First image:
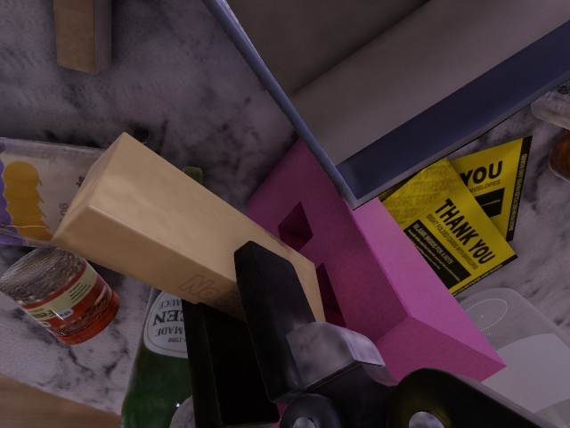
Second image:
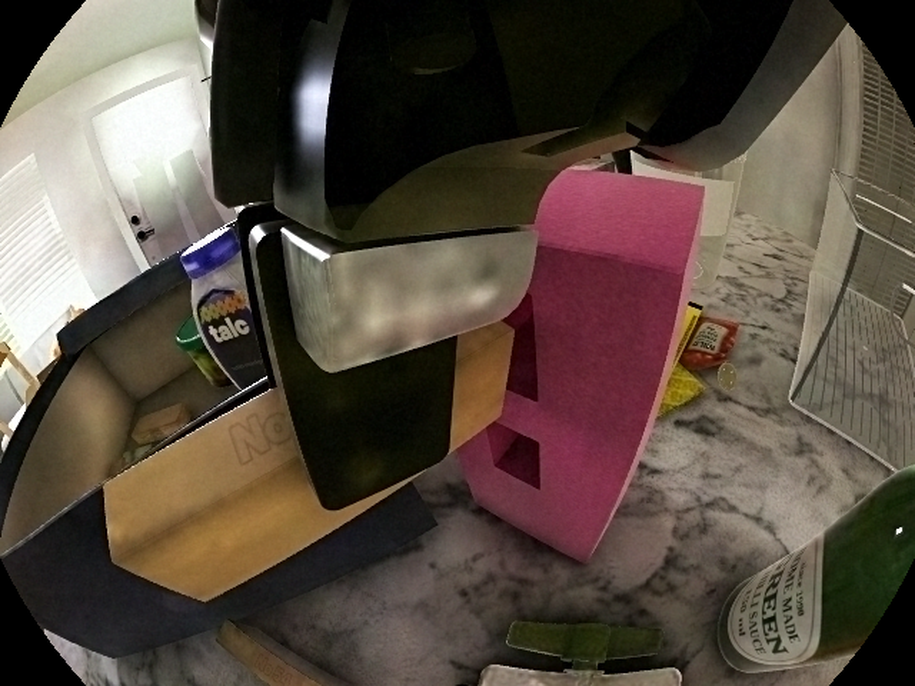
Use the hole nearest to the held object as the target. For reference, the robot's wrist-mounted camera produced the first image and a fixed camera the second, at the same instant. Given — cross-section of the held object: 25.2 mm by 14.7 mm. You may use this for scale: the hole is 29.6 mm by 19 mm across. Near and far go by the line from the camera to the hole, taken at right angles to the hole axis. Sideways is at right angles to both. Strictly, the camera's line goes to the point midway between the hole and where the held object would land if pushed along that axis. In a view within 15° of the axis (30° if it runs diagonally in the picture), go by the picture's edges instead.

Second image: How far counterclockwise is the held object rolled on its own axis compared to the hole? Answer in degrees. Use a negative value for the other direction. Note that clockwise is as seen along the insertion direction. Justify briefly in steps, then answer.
Across its leading end, its midline runs from (460, 340) to (508, 378)
Matched to the hole, that would run from (460, 345) to (509, 373)
So it's rolled about 10° clockwise
Answer: -10
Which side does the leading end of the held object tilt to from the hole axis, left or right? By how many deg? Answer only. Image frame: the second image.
right, 12°
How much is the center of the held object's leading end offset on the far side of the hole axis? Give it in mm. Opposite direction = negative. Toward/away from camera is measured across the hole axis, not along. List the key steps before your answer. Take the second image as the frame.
The second image: leading end at (483, 358), hole at (498, 342)
The first image: leading end at (303, 301), hole at (315, 307)
Let g be the gap along the axis, d the offset away from the second image's camera, and s the offset to the right in the second image
s ≈ 0.1 mm
In the second image it looks 4.5 mm out along the axis: 0.8 g + 0.6 d = 4.5
In the first image it looks 0.0 mm across the axis (down is positive): -0.97 d + 0.25 s = 0.0
Solving: g = 5.6 mm, d = 0.0 mm
Answer: 0.0
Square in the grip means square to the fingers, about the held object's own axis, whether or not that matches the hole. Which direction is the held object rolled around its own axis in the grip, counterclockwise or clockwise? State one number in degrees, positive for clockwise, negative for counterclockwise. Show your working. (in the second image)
Across its leading end, its midline runs from (460, 340) to (508, 378)
Square in the fingers, that would run from (460, 344) to (509, 374)
So it's rolled about 9° clockwise
Answer: 9
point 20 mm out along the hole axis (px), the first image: (271, 287)
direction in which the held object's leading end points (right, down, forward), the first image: [0.64, 0.50, 0.59]
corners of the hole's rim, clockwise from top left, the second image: (451, 275), (531, 294), (538, 402), (474, 375)
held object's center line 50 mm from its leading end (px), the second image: (261, 491)
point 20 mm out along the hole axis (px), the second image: (438, 403)
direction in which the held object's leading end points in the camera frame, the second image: [0.76, -0.43, 0.49]
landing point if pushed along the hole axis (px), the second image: (498, 342)
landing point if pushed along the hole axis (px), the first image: (315, 307)
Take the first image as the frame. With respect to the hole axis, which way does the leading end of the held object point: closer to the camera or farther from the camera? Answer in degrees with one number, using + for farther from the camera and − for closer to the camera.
11
